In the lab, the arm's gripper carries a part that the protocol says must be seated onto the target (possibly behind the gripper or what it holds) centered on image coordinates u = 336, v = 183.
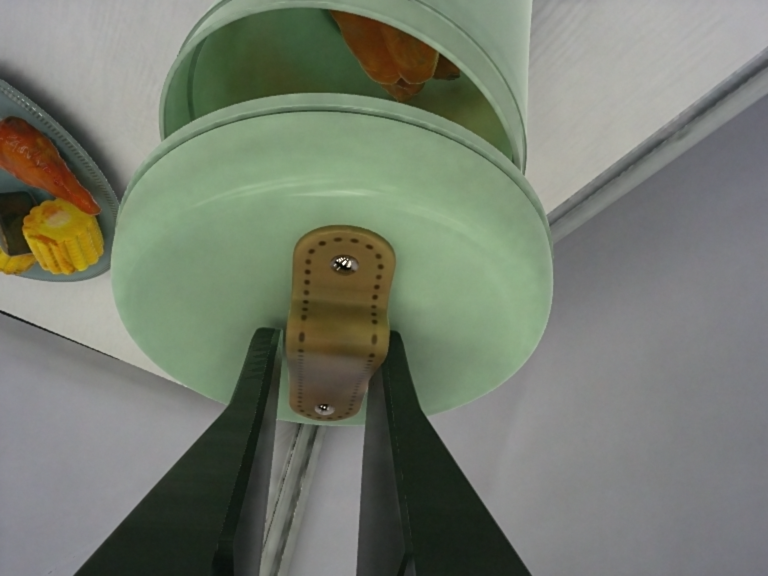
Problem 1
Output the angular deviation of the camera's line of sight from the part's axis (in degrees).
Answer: 51
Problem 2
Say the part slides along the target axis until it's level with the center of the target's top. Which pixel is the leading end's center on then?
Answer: [358, 208]
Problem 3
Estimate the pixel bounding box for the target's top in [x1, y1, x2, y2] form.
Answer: [157, 2, 521, 296]
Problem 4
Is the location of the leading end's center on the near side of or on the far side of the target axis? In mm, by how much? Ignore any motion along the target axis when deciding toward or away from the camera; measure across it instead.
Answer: 6.8 mm to the far side
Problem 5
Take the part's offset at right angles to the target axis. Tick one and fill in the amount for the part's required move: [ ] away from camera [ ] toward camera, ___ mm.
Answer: Toward camera, 6.8 mm
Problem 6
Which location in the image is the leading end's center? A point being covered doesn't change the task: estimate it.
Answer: [338, 273]
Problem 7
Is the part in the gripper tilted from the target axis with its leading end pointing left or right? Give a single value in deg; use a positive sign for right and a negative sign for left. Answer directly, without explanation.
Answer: -9
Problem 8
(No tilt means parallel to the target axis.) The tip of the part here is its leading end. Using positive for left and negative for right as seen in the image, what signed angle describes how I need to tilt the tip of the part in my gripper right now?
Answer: -9°
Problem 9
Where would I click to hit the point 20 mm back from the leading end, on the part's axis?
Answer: [334, 335]
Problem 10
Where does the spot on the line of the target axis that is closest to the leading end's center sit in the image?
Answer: [313, 248]
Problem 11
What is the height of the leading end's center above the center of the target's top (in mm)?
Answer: 25.4
